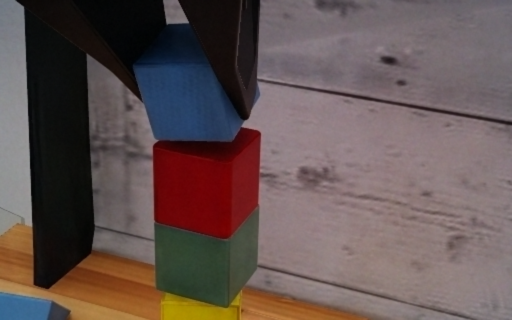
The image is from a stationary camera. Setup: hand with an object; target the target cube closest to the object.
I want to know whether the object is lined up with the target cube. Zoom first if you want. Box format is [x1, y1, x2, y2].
[110, 0, 330, 220]
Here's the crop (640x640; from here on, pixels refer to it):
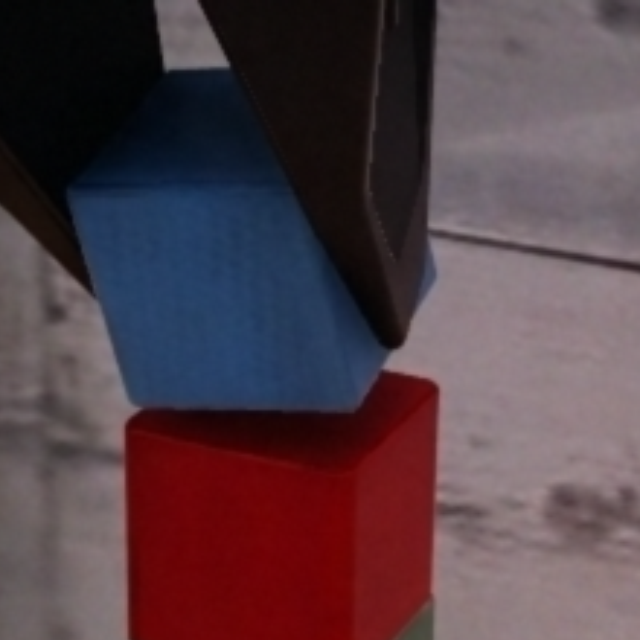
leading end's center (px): (287, 344)
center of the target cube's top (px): (285, 401)
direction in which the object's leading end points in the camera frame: [0.19, 0.82, 0.54]
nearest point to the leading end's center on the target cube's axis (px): (285, 344)
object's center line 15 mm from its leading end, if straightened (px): (288, 223)
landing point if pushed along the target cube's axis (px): (286, 401)
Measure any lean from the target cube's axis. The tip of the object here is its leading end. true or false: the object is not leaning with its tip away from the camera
false
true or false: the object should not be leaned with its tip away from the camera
true
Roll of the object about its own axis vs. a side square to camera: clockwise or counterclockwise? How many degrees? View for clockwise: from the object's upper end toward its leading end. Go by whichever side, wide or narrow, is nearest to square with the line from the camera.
29 deg clockwise
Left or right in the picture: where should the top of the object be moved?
Right
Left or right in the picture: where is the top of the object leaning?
Left
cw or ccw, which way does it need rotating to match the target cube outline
cw
